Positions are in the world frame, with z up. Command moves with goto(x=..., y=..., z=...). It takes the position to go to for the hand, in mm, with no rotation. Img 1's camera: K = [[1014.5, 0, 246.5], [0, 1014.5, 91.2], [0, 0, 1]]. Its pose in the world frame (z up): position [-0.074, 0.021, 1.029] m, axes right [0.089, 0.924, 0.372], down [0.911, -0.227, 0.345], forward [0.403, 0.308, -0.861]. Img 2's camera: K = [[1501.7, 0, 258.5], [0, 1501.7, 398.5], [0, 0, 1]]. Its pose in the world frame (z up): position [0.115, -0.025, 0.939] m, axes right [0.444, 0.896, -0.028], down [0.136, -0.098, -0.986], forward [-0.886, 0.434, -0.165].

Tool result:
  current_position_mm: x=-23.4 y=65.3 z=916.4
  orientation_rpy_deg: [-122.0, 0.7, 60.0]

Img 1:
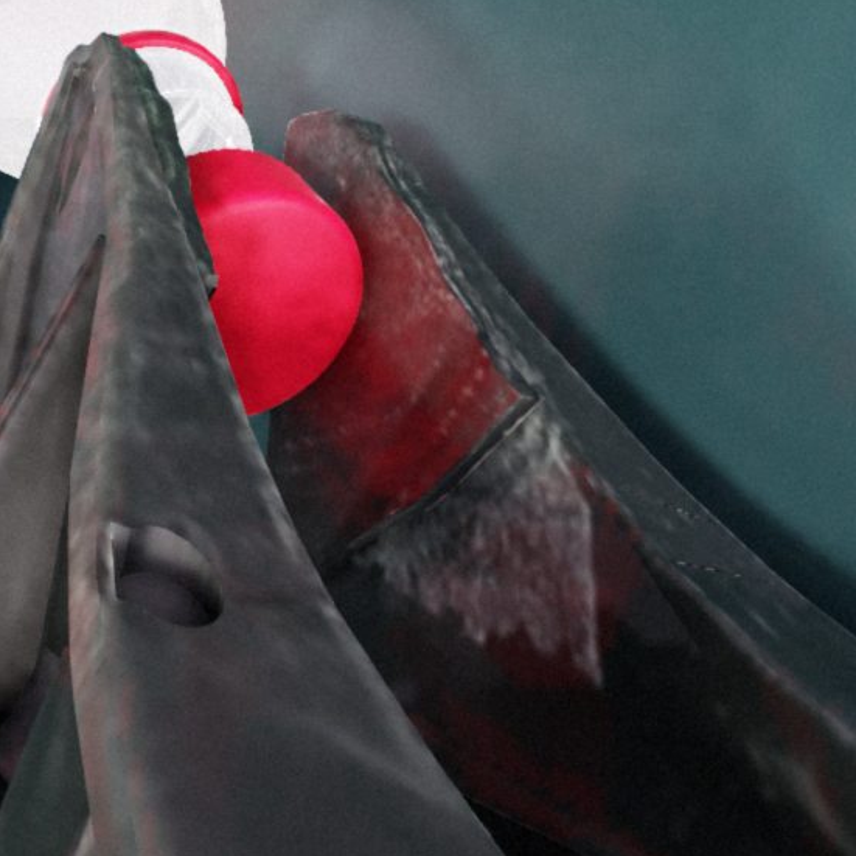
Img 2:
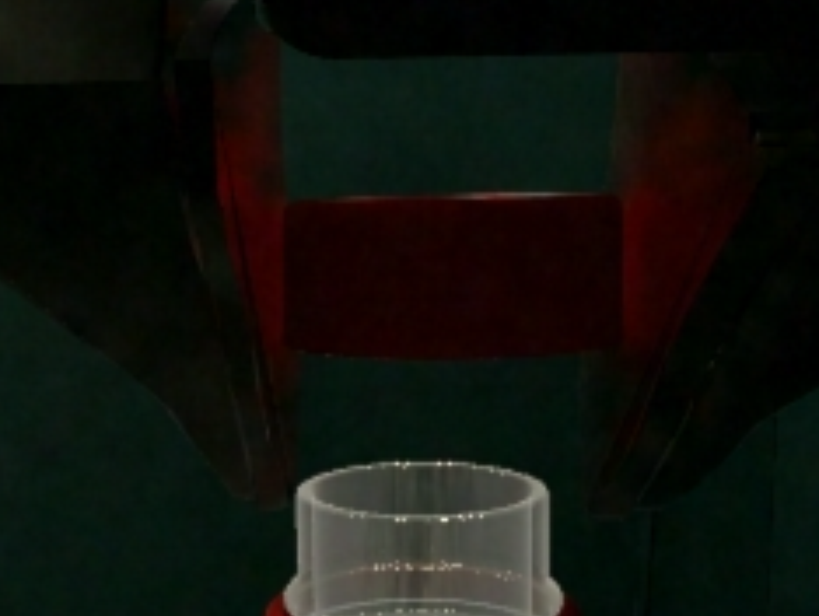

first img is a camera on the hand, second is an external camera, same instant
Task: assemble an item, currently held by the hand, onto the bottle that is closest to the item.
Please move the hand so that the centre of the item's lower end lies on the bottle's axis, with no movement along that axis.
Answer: goto(x=-29.5, y=65.7, z=916.4)

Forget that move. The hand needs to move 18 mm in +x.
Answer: goto(x=-5.4, y=65.3, z=916.4)
